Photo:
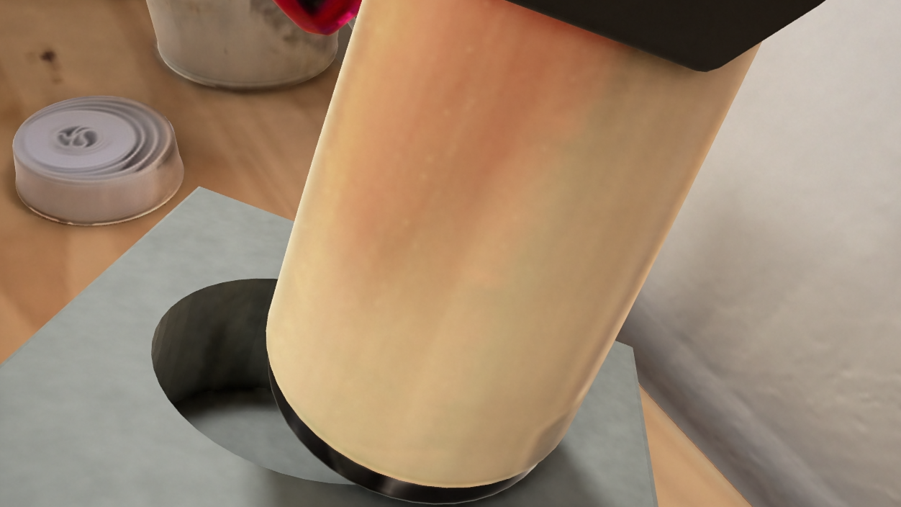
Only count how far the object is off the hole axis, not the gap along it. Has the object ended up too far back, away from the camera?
No
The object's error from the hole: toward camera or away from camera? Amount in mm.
Toward camera, 3.3 mm.
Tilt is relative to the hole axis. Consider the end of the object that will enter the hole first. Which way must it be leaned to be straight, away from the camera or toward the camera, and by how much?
Toward the camera, 15.8°
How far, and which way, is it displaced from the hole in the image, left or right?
17.2 mm right
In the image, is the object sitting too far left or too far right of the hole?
Right
